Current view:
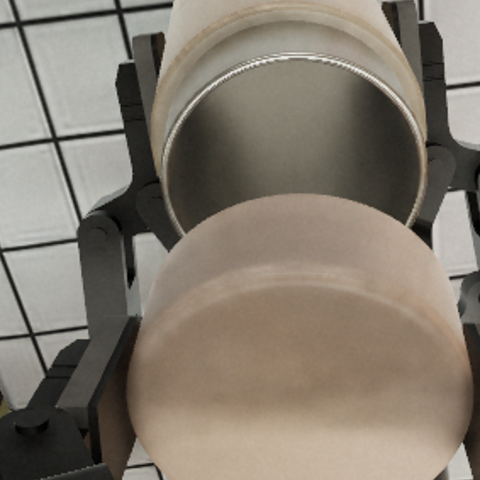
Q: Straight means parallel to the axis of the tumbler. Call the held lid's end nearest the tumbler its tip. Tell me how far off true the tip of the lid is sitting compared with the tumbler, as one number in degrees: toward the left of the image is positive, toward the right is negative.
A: -5°
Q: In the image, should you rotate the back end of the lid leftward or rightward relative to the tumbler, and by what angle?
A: Rightward, 5°
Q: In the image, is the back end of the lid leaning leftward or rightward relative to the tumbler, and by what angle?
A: Leftward, 5°
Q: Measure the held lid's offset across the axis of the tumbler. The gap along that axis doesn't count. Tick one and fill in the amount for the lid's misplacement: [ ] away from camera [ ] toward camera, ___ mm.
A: Away from camera, 23.6 mm
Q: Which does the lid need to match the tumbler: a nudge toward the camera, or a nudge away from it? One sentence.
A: It needs a nudge toward the camera.
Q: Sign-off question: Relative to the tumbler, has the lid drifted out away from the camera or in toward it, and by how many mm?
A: Out away from the camera, 23.6 mm
